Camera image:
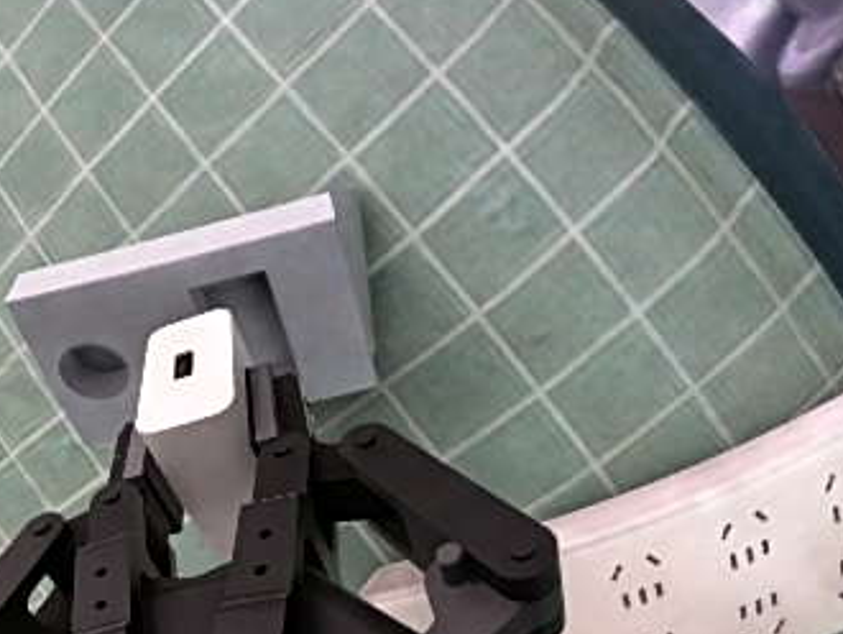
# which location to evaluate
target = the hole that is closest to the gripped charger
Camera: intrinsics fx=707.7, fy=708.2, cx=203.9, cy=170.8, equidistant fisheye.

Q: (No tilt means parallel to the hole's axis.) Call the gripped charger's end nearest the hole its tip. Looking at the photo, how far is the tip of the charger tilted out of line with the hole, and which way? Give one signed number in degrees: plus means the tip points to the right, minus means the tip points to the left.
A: -2°
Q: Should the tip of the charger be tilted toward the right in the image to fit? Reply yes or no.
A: yes
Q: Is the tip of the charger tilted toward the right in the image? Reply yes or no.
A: no
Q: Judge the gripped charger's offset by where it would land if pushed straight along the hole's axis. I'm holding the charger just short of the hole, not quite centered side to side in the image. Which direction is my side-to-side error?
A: Leftward.
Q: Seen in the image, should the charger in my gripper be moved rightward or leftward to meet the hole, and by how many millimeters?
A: Rightward, 8.9 mm
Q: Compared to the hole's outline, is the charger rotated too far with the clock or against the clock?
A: against
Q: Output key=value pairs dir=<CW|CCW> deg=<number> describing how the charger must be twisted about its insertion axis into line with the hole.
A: dir=CW deg=4
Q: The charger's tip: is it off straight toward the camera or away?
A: Away, by 5°.
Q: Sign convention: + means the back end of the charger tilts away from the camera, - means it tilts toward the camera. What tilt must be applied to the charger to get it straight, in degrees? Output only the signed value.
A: +5
